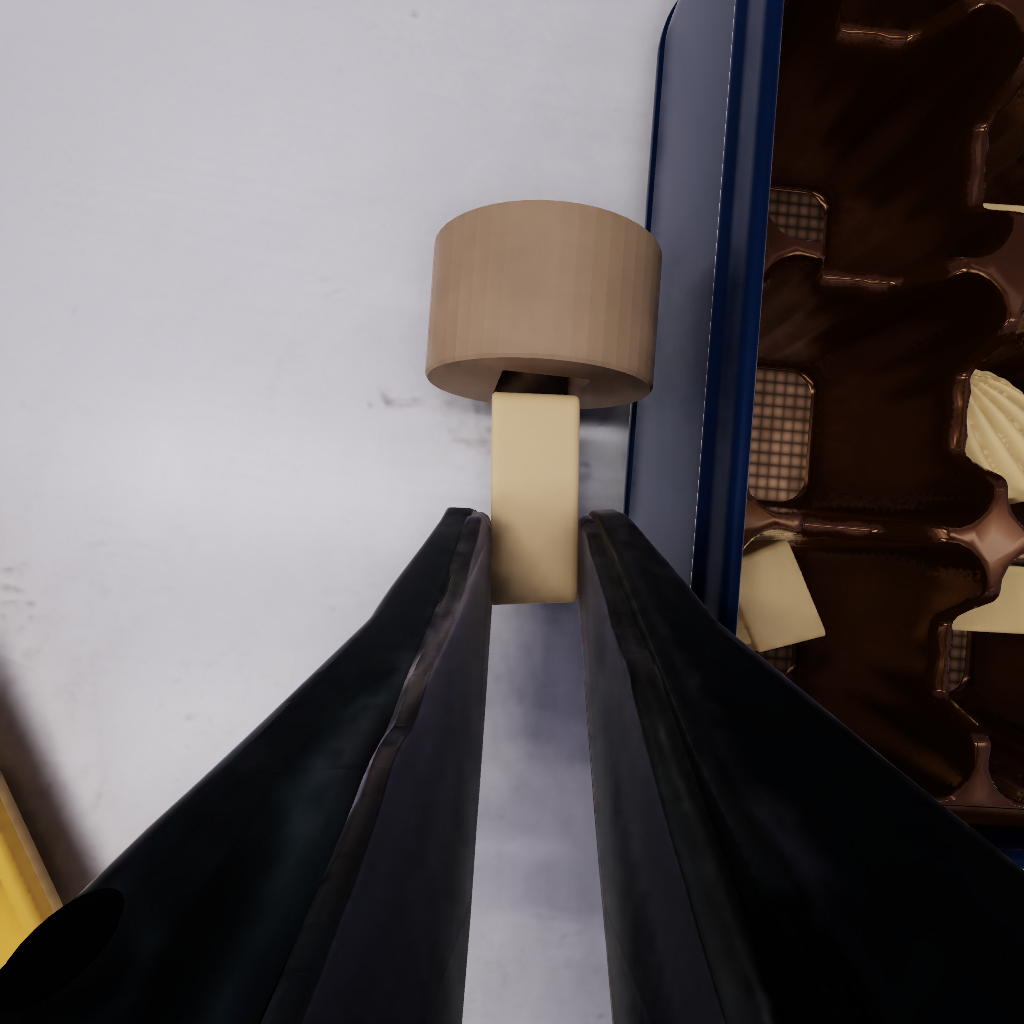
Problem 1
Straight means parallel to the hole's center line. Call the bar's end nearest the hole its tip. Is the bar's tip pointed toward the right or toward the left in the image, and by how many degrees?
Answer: Toward the left, 4°
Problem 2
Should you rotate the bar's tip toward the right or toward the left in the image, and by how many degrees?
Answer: Toward the right, 4°
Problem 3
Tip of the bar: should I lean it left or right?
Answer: Right.
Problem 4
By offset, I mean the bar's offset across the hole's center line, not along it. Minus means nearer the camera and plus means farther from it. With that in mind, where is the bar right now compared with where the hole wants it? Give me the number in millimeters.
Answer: -4 mm
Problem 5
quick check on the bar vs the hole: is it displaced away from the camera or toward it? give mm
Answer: toward the camera, 4 mm
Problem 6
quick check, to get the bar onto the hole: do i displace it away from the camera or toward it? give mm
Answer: away from the camera, 4 mm
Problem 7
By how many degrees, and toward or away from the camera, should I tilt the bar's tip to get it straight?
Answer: 2 degrees, away from the camera.
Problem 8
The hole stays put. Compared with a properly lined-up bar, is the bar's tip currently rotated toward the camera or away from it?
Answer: The tip is rotated 2° toward the camera.
